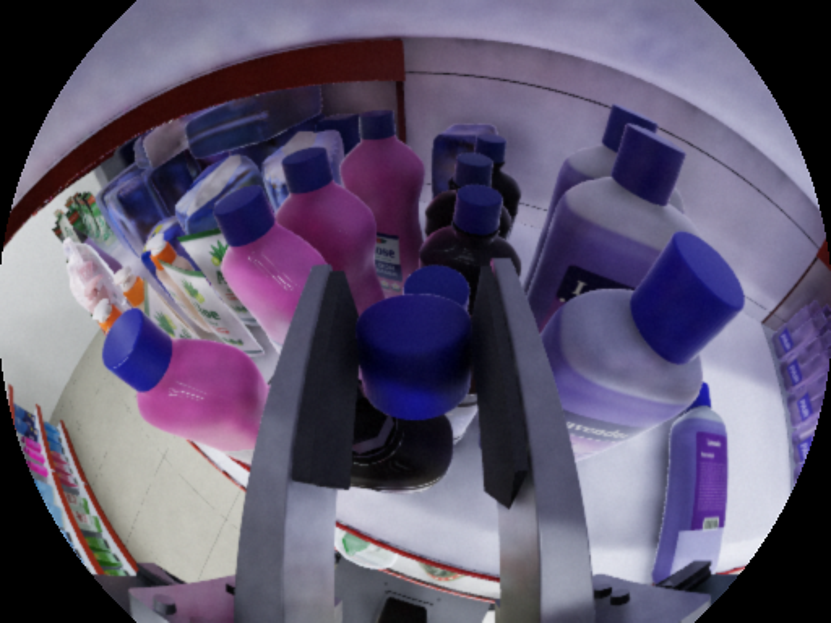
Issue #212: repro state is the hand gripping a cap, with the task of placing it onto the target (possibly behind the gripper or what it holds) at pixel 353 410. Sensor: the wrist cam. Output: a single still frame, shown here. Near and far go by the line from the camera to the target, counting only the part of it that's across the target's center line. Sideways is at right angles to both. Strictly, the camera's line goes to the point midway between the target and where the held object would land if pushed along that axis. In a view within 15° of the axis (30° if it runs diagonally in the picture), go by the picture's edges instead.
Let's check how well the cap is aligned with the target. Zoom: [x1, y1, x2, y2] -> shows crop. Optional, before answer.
[280, 230, 590, 540]
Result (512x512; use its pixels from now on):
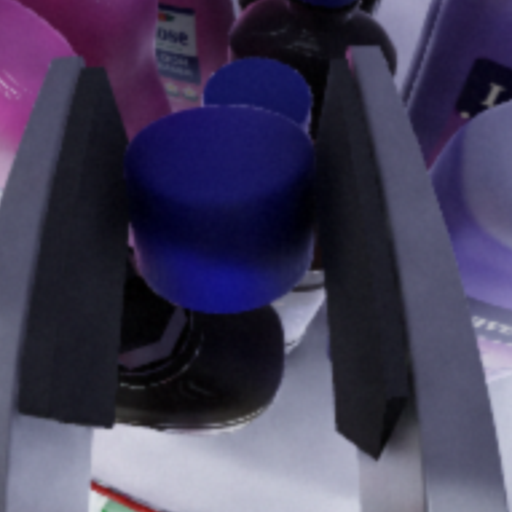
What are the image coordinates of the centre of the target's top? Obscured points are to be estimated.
(120, 297)
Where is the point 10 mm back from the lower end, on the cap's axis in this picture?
(221, 196)
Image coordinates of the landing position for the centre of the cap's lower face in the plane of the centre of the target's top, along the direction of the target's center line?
(226, 281)
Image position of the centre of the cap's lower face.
(224, 245)
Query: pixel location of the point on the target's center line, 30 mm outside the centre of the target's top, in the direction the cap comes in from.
(74, 229)
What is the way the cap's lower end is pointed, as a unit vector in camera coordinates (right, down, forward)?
[0.04, 0.87, 0.49]
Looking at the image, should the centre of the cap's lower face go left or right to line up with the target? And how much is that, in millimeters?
20.3 mm left
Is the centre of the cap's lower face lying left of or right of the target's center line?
right
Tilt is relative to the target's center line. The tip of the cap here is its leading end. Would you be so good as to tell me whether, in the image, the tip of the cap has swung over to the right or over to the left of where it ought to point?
It has swung 7° over to the left.
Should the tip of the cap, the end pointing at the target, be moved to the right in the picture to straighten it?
Yes
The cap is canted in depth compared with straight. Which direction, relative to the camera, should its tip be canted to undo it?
Away from the camera
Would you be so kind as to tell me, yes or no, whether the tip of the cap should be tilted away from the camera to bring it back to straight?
Yes
